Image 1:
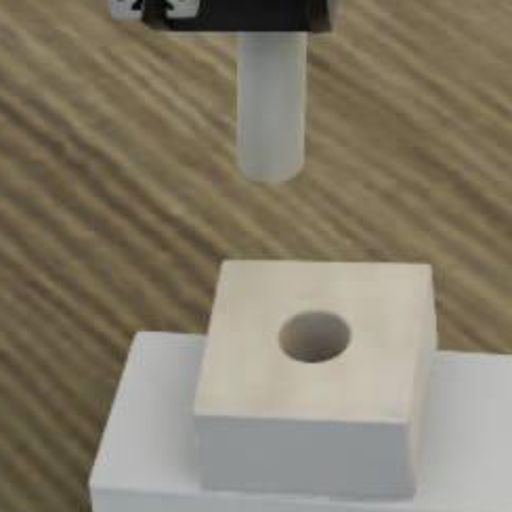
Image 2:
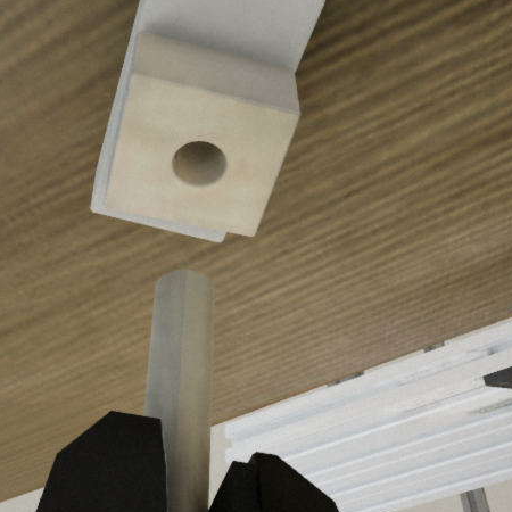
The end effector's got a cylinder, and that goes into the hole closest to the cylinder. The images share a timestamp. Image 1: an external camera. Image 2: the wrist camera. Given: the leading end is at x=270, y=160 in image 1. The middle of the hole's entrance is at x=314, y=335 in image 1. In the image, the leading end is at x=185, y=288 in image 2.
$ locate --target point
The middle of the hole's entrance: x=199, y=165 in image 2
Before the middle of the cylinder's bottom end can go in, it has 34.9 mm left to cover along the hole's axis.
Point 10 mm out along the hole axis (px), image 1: x=309, y=282
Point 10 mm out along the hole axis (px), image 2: x=199, y=200
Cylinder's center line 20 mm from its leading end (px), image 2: x=178, y=406
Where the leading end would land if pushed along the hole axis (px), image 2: x=188, y=148
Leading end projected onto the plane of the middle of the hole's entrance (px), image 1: x=290, y=348
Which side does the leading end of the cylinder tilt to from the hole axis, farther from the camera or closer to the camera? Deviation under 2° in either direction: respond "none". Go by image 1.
none
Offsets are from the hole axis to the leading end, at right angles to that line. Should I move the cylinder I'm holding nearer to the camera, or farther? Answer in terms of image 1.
I should move it farther.
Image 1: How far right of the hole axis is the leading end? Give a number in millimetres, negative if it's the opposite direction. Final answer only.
-3
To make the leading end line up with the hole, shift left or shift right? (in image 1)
Right
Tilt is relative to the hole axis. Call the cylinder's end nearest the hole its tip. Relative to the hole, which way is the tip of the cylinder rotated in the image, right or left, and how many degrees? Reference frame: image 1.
Left, 5 degrees
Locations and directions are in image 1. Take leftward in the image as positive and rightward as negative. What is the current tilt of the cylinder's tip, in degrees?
5°
